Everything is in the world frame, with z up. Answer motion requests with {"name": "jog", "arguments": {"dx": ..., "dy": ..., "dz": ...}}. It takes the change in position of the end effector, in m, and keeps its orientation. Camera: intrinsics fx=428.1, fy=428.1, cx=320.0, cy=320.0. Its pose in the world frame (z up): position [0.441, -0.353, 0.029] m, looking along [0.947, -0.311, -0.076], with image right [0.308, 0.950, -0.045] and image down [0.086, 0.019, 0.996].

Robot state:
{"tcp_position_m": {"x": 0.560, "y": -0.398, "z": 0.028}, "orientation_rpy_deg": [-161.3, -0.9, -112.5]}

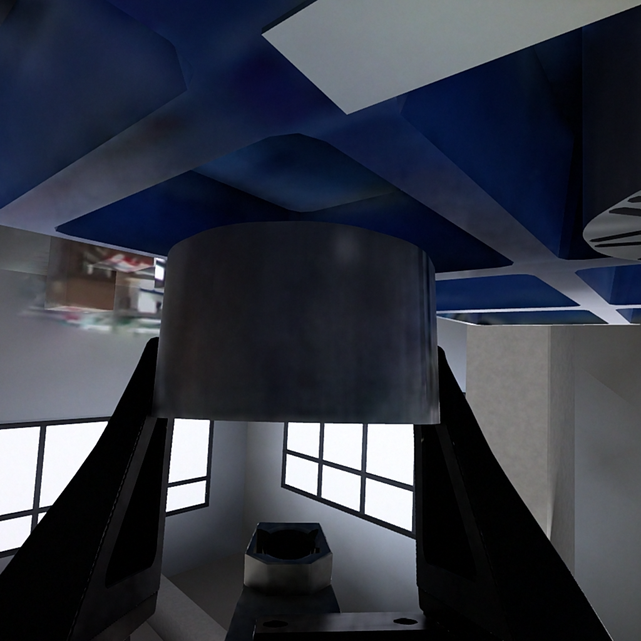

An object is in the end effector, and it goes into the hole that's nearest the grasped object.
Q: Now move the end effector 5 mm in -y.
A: {"name": "jog", "arguments": {"dx": 0.000, "dy": -0.005, "dz": 0.000}}
